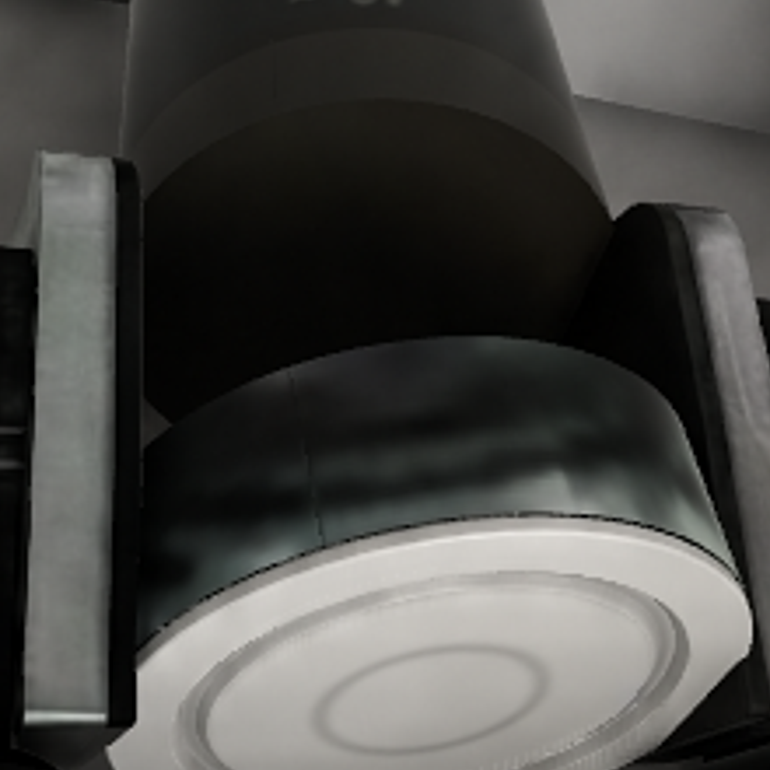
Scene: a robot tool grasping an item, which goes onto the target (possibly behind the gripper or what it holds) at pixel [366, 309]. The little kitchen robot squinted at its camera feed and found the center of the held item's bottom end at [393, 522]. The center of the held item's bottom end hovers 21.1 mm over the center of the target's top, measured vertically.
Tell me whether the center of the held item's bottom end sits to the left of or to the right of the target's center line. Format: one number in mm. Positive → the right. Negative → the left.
0.2
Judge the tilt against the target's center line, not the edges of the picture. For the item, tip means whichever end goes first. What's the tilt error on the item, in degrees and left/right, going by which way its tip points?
5° left
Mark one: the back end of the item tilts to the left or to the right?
right
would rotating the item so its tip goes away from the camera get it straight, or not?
yes
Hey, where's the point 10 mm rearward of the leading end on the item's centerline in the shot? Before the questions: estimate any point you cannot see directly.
[422, 661]
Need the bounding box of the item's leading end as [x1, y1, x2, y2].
[91, 337, 687, 665]
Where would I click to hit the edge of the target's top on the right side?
[626, 282]
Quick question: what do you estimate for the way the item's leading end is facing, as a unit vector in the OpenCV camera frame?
[-0.14, -0.72, 0.68]
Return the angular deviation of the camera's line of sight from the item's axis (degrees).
60
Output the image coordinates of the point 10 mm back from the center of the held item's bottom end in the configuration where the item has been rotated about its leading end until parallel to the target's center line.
[407, 650]
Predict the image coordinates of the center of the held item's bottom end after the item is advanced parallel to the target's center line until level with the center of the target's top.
[369, 306]
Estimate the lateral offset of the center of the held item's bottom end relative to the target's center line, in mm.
0.3
